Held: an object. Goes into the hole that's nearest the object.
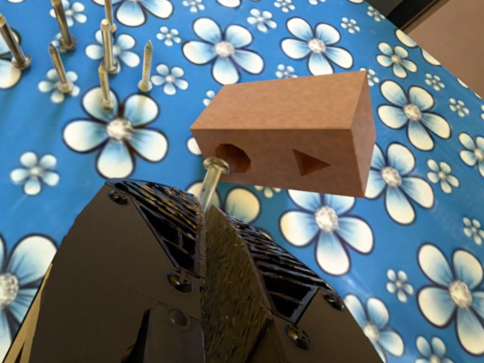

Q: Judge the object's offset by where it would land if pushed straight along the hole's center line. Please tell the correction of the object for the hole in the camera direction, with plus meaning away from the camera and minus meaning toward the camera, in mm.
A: -6.0 mm
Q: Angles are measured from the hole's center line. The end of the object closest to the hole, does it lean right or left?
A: It leans left.
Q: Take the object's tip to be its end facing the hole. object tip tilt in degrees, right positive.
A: -10
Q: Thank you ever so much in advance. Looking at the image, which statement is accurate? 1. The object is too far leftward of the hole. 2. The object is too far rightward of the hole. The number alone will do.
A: 1
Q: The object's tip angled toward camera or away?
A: toward
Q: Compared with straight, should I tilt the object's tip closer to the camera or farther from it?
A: Farther from the camera.
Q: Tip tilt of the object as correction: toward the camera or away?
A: As correction, the tip should be tilted 9° away from the camera.
